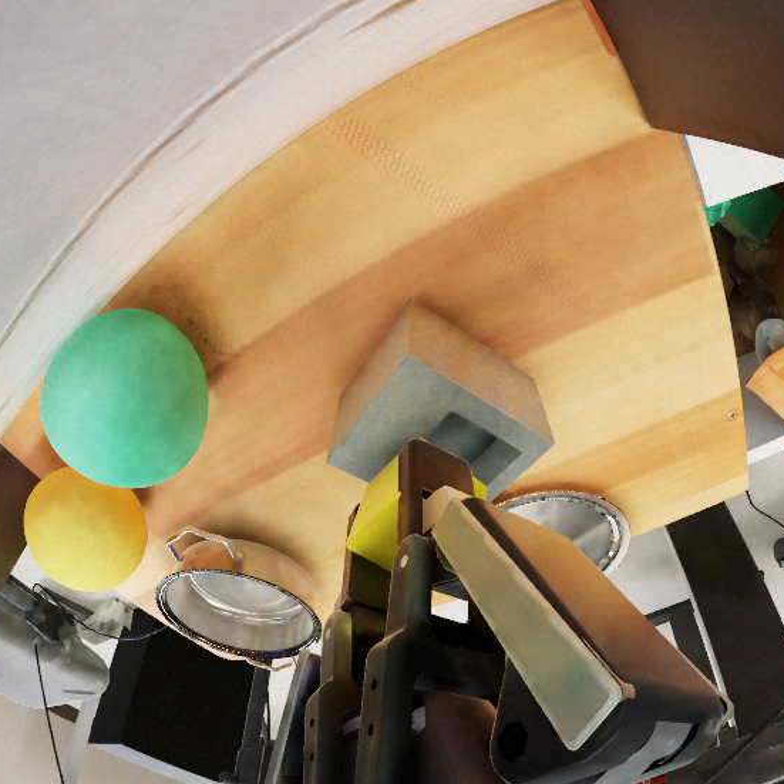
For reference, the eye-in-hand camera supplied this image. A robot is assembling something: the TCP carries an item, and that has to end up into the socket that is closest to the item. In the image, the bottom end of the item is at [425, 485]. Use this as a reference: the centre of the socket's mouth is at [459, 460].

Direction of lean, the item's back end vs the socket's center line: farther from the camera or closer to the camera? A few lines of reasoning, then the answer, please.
Leading end at [425, 485]
10 mm back along its center line: [421, 505]
If it were straight, that would be at [426, 508]
The difference has a component of 2.2 px closer to the camera
At about 2.16 px/mm, that's 2.2 / 2.16 = 1.0 mm
Its back end leans asin(1.0 / 10) = 6° that way, so its leading end points farther from the camera
Final answer: closer

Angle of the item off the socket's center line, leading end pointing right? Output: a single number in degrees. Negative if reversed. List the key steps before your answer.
Leading end at [425, 485]
10 mm back along its center line: [421, 505]
If it were straight, that would be at [426, 508]
The difference has a component of 4.7 px left
At about 3.16 px/mm, that's 4.7 / 3.16 = 1.5 mm
Its back end leans asin(1.5 / 10) = 9° that way, so its leading end points right
Final answer: 9

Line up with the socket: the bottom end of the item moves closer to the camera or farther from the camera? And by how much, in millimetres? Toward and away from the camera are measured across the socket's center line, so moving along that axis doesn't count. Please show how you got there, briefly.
Leading end at [425, 485], socket at [459, 460]
Gap along the axis ≈ 8.2 mm
Pushed straight in, it lands at [425, 469]
Its miss has a component of 6.2 px farther from the camera
Scale that way ≈ 2.17 px/mm
Offset = 6.2 / 2.17 = 2.9 mm
Final answer: 2.9 mm closer

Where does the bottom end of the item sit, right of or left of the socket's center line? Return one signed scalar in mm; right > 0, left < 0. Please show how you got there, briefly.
Leading end at [425, 485], socket at [459, 460]
Gap along the axis ≈ 8.2 mm
Pushed straight in, it lands at [425, 469]
Its miss has a component of 35.0 px left
Scale that way ≈ 2.94 px/mm
Offset = 35.0 / 2.94 = 11.9 mm
Final answer: -11.9

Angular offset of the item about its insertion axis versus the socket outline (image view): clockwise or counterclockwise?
clockwise

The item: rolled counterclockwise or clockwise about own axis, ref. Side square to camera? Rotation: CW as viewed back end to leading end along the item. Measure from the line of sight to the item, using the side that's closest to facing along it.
clockwise
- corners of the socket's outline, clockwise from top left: [450, 410], [523, 452], [467, 504], [397, 469]
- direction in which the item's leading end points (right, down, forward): [0.16, -0.63, 0.76]
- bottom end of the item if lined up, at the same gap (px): [461, 477]
